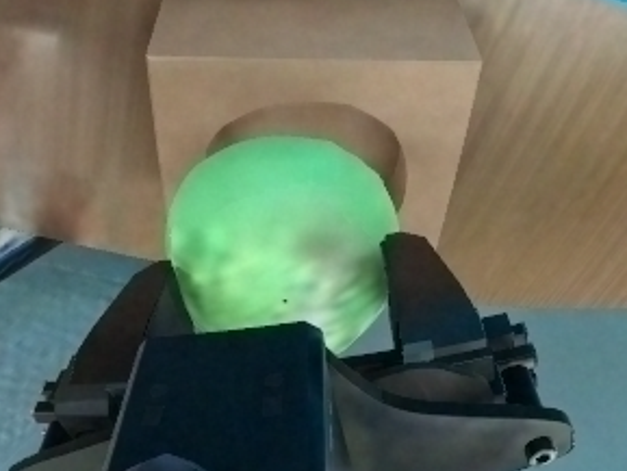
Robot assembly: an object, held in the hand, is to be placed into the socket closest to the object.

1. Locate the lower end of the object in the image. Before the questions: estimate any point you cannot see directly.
[285, 247]
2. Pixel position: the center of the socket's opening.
[306, 184]
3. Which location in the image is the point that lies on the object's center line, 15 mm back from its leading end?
[283, 275]
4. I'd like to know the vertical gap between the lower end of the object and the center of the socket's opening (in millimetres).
29
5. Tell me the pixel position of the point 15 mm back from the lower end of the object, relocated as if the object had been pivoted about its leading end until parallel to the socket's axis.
[285, 292]
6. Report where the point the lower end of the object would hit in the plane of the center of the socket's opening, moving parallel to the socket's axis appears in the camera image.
[285, 171]
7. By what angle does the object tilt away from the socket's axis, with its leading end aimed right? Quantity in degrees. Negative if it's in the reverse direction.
1.4
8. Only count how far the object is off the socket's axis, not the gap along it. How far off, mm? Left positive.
6 mm
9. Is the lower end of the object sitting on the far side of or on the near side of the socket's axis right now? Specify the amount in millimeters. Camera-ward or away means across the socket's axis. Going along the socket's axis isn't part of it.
6 mm to the near side
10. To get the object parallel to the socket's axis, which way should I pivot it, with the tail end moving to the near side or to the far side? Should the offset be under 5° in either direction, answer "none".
far side
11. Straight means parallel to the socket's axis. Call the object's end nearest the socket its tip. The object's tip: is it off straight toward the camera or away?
Away, by 23.2°.
